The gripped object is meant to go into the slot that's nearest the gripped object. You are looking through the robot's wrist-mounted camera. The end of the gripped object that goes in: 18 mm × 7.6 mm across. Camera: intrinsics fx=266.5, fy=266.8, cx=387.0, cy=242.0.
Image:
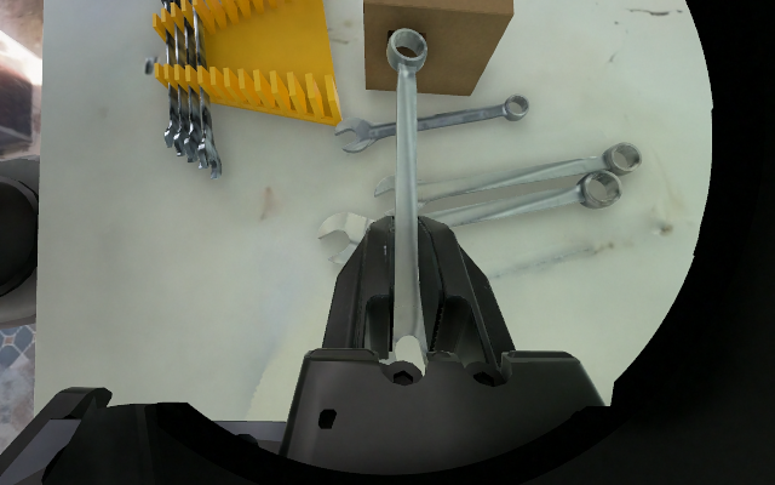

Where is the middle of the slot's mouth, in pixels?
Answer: (406, 40)
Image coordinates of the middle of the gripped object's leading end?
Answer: (407, 35)
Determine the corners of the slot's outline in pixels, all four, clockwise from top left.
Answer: (387, 30), (427, 33), (424, 49), (386, 46)
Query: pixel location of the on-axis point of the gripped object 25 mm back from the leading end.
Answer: (406, 82)
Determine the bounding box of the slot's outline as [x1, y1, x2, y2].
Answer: [386, 30, 427, 49]
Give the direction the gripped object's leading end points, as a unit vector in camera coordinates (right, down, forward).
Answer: [0.02, -0.98, 0.20]
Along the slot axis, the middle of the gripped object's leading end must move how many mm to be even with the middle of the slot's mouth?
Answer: 3.9 mm
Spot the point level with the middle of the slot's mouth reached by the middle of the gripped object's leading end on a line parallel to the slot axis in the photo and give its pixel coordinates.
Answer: (407, 28)
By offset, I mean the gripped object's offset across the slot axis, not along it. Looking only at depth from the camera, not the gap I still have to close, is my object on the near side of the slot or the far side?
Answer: It's on the near side.
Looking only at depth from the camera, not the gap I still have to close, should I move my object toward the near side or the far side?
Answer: Toward the far side.
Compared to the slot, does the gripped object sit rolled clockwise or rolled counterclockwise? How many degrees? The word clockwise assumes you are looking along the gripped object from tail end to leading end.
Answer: 8 degrees clockwise
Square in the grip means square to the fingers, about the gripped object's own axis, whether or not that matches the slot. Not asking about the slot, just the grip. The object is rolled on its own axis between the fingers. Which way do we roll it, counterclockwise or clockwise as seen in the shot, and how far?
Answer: Counterclockwise, 11°
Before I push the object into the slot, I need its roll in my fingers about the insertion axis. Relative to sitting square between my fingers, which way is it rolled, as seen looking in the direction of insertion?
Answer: Clockwise
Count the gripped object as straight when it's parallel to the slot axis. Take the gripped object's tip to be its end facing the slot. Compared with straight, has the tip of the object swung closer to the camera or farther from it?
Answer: farther
